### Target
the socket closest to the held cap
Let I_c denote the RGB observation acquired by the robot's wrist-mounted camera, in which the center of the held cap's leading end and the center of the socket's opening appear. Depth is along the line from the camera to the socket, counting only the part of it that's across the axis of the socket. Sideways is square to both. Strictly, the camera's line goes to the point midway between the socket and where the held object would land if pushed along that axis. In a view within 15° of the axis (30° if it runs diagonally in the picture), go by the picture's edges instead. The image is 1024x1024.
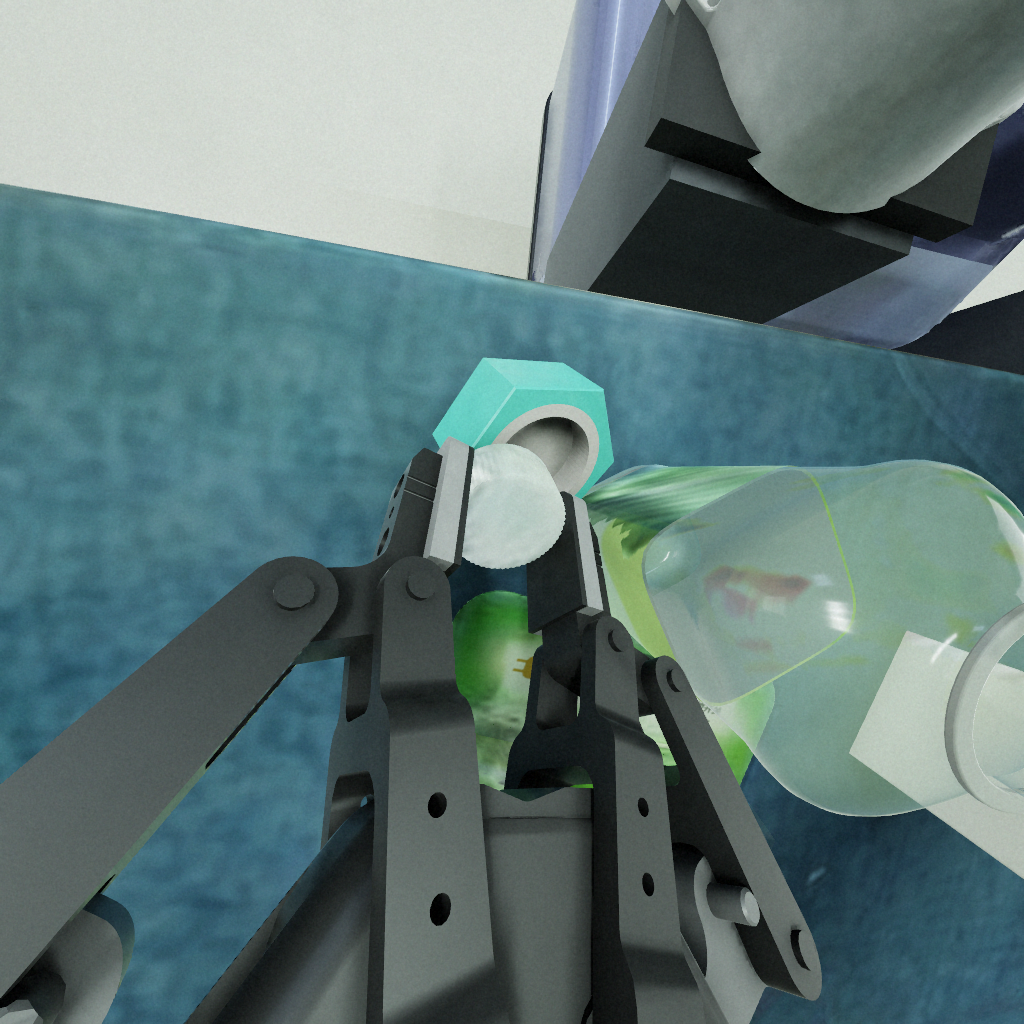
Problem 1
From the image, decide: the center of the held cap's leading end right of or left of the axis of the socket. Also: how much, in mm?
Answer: 15.5 mm left
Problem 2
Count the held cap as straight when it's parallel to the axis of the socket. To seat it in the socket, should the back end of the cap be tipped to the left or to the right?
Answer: right
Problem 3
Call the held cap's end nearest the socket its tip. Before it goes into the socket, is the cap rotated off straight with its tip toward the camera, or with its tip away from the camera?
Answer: It's rotated with its tip away from the camera.
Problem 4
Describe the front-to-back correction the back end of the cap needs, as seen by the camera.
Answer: Leaning away from the camera
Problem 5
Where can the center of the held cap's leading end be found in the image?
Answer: (498, 492)
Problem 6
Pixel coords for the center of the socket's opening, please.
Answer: (542, 467)
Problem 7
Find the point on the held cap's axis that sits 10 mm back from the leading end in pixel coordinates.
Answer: (504, 511)
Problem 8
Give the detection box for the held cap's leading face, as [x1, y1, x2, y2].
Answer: [445, 443, 549, 533]
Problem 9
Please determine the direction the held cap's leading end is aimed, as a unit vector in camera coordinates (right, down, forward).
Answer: [-0.17, -0.58, 0.80]
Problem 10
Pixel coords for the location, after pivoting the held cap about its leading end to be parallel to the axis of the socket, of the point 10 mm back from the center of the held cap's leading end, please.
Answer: (511, 511)
